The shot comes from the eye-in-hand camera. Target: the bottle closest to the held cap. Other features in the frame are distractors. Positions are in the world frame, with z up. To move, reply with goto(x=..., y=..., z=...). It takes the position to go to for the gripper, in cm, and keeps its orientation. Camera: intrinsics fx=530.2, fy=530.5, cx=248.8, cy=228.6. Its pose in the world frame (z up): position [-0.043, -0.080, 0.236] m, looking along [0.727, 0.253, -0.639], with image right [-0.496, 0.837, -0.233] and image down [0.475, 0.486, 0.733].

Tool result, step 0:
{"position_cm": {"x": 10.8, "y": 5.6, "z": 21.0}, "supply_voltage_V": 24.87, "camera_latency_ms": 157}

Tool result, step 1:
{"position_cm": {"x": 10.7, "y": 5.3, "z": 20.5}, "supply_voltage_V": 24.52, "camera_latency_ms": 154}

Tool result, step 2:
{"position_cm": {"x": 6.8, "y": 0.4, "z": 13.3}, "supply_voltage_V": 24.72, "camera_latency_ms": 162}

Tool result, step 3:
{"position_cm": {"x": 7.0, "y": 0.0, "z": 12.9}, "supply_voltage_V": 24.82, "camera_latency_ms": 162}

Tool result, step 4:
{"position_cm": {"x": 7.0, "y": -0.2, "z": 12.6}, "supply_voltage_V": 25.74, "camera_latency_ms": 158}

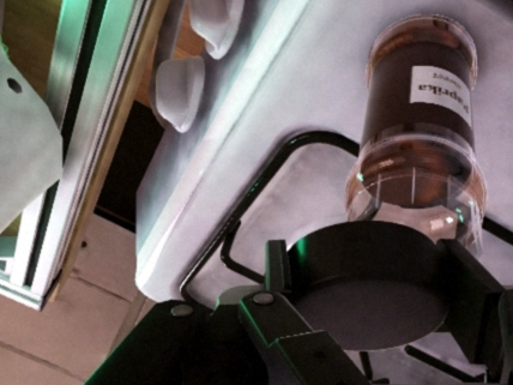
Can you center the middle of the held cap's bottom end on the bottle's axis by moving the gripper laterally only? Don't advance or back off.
goto(x=6.1, y=1.1, z=12.6)
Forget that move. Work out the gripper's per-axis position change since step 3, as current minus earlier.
{"x": 0.0, "y": -0.2, "z": -0.3}
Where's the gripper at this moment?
{"x": 7.0, "y": -0.2, "z": 12.6}
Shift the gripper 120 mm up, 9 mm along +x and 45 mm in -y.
goto(x=7.9, y=-4.7, z=24.6)
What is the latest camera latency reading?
158 ms
